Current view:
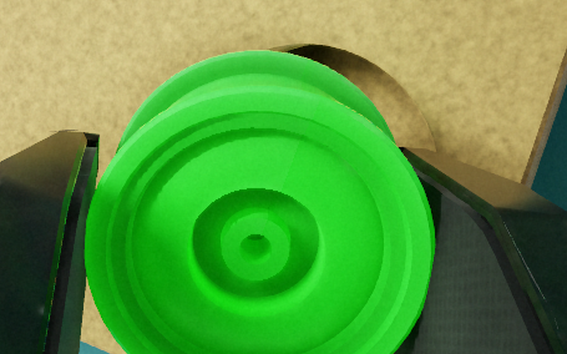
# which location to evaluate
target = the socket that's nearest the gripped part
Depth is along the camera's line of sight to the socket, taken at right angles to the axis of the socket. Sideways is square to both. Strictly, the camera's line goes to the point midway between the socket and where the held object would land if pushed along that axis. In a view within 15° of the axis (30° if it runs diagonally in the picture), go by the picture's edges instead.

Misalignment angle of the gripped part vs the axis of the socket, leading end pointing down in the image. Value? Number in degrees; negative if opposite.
-17

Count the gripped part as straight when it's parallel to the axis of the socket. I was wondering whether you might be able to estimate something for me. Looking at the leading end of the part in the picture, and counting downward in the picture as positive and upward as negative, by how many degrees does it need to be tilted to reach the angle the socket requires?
+17°

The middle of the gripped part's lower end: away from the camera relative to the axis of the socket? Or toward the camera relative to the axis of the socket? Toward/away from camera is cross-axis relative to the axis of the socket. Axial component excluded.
Away

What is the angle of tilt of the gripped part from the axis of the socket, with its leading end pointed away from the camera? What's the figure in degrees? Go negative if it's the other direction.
+15

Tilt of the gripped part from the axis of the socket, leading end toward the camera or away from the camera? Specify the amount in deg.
Away, 15°

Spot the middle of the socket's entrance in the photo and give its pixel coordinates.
[300, 180]

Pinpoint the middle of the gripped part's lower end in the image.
[254, 194]

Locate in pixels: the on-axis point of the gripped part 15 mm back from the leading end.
[255, 239]

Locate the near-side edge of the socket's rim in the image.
[427, 124]

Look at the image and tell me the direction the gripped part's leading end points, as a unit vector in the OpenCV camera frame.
[0.12, -0.33, 0.94]

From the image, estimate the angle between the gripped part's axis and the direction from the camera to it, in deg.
18°

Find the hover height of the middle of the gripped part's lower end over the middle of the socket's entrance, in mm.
13 mm

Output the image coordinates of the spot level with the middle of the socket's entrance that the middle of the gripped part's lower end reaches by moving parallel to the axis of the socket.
[288, 179]
